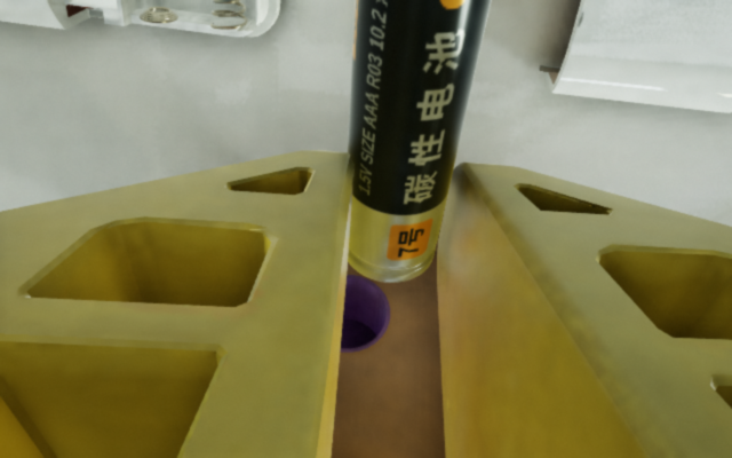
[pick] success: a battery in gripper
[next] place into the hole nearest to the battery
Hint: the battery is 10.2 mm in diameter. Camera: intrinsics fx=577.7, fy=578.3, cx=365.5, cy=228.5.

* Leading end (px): x=387, y=256
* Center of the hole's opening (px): x=347, y=311
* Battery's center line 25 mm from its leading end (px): x=415, y=53
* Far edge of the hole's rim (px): x=350, y=277
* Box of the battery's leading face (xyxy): [342, 224, 430, 291]
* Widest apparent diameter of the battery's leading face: 88 px
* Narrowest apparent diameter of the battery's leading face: 66 px
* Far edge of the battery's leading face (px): x=387, y=224
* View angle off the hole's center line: 27.2°
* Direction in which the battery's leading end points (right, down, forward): [-0.07, 0.70, 0.72]
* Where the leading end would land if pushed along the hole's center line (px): x=376, y=349
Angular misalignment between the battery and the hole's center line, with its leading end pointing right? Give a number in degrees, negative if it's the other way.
-1.3
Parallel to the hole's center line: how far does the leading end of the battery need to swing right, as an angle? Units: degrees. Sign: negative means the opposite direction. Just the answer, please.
1.3
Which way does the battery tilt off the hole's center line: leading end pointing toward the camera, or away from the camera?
Toward
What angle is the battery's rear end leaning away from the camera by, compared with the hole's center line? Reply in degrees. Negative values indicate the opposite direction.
8.9
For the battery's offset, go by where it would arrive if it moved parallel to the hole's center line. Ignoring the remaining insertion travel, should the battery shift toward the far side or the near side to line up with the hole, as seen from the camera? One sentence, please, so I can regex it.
It should shift toward the far side.
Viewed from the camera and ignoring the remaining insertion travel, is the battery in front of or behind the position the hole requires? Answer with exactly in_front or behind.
in_front
